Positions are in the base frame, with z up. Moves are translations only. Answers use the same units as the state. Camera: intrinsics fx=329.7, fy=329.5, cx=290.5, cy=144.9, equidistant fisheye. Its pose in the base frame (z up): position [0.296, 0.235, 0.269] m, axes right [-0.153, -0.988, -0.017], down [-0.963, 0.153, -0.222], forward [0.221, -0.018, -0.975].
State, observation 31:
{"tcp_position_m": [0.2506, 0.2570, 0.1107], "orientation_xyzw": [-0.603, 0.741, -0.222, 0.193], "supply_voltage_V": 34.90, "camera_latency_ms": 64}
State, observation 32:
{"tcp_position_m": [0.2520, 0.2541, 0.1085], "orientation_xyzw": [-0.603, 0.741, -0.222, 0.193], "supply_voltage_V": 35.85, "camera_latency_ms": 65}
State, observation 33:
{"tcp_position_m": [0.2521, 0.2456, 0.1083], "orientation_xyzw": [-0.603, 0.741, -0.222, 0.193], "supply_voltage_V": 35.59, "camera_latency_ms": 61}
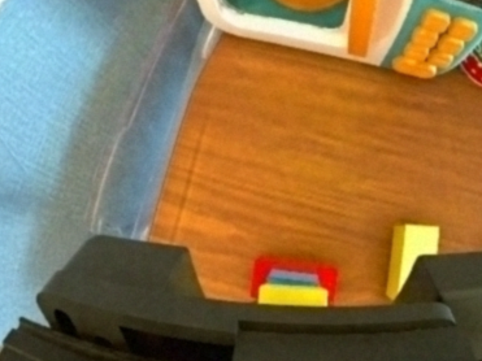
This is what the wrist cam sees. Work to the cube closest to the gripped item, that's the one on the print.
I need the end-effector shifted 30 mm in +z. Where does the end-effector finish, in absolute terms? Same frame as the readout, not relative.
[0.2521, 0.2456, 0.1383]
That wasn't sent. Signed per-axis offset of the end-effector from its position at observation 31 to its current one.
[0.0015, -0.0114, -0.0024]
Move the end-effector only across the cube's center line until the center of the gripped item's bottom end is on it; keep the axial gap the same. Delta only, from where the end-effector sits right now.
[0.0019, 0.0005, 0.0000]
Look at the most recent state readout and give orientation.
[-0.603, 0.741, -0.222, 0.193]
